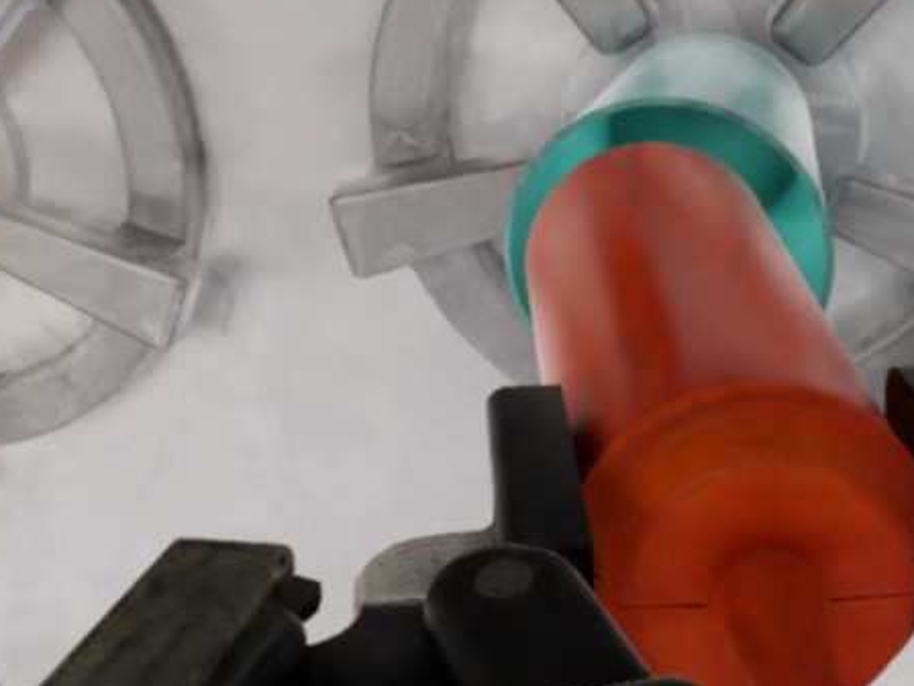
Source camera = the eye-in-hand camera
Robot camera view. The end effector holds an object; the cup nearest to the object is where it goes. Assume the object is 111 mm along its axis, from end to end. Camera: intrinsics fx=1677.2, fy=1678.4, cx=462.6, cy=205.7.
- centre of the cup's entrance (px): (665, 258)
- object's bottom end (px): (647, 259)
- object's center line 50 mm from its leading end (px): (699, 404)
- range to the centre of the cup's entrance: 24.8 cm
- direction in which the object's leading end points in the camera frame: [-0.01, -0.30, 0.95]

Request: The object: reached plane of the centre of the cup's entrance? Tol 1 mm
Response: no
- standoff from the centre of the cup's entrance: 10.3 mm
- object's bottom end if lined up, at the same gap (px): (657, 282)
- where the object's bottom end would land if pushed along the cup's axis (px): (656, 235)

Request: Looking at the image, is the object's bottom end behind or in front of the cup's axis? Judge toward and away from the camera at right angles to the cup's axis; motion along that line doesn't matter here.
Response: in front

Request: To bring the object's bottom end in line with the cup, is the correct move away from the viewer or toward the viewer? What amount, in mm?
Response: away, 3.0 mm

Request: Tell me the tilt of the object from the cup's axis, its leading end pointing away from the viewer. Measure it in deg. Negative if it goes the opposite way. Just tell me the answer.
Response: 5

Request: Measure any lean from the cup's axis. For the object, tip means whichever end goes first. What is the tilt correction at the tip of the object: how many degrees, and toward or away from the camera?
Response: 5° toward the camera

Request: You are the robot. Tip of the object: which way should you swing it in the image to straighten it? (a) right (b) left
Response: a

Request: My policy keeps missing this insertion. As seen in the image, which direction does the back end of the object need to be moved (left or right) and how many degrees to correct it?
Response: Left, 13 degrees
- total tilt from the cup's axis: 14°
